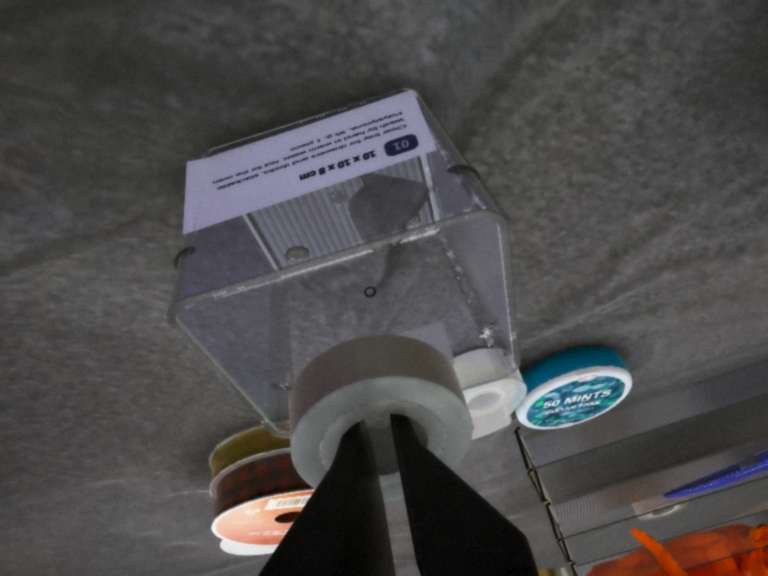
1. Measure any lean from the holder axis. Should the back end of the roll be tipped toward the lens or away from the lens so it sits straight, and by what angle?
Away from the lens, 17°
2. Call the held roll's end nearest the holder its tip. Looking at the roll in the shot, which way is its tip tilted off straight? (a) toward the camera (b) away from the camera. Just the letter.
b
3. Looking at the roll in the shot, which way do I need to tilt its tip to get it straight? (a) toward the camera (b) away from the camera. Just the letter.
a
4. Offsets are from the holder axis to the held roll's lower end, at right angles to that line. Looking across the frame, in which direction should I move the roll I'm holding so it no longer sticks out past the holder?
To the right.
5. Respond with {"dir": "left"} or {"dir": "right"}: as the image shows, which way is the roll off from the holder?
{"dir": "left"}
